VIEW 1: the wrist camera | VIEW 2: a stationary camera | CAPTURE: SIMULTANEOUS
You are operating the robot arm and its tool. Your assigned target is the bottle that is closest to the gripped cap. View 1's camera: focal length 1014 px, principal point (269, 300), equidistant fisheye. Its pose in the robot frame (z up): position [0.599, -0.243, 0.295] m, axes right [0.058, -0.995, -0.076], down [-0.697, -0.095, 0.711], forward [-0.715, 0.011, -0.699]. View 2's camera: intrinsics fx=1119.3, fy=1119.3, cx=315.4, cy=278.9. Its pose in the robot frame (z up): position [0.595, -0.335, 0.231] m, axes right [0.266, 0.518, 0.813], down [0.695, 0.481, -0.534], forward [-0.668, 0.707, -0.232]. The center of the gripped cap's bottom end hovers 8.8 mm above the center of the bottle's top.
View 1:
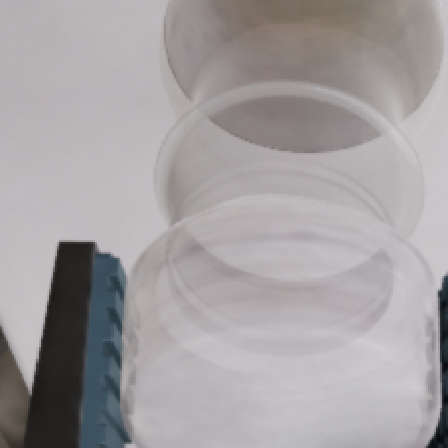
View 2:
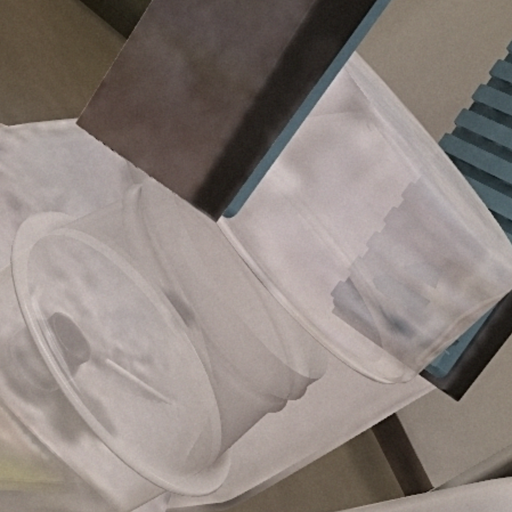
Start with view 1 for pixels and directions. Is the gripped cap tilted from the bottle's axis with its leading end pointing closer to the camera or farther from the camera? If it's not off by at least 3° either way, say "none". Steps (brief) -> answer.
Leading end at (280, 302)
20 mm back along its center line: (280, 426)
If it were straight, that would be at (269, 419)
The difference has a component of 7.2 px farther from the camera
At about 4.93 px/mm, that's 7.2 / 4.93 = 1.5 mm
Its back end leans asin(1.5 / 20) = 4° that way, so its leading end points closer to the camera
So: closer

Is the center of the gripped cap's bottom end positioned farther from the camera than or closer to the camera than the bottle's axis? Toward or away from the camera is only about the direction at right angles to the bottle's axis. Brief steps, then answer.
View 1: leading end at (280, 302), bottle at (281, 266)
View 2: leading end at (292, 249), bottle at (233, 281)
Let g be the gap along the axis, d the offset away from view 1's camera, and s the offset to the right in view 1
s ≈ 0.5 mm
In view 1 it looks 4.9 mm out along the axis: 0.69 g + 0.72 d = 4.9
In view 2 it looks 8.0 mm out along the axis: 0.96 g + 0.21 d - 0.2 s = 8.0
Solving: g = 8.8 mm, d = -1.6 mm
So: closer

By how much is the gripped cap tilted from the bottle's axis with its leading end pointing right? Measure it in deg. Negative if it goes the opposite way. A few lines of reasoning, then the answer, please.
Leading end at (280, 302)
20 mm back along its center line: (280, 426)
If it were straight, that would be at (269, 419)
The difference has a component of 11.8 px right
At about 8.16 px/mm, that's 11.8 / 8.16 = 1.4 mm
Its back end leans asin(1.4 / 20) = 4° that way, so its leading end points left
So: -4

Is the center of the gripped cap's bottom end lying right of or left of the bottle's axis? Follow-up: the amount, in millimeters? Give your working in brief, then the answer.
Leading end at (280, 302), bottle at (281, 266)
Gap along the axis ≈ 8.8 mm
Pushed straight on, it lands at (285, 258)
Its miss has a component of 3.2 px right
Scale that way ≈ 7.04 px/mm
Offset = 3.2 / 7.04 = 0.5 mm
So: 0.5 mm right

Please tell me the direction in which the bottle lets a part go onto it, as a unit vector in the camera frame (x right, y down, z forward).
[0.08, -0.71, 0.70]

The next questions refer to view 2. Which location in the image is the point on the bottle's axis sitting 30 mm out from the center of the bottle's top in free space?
(435, 145)

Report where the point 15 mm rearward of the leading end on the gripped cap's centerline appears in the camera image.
(387, 170)

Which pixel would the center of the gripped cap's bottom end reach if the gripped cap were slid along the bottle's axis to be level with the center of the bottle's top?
(234, 288)

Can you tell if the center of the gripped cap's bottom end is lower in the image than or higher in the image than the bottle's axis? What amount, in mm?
0.8 mm lower

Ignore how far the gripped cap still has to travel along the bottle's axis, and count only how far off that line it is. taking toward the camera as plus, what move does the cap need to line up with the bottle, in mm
-1.5 mm

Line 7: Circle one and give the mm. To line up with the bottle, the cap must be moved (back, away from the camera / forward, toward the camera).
Back, away from the camera, 1.5 mm
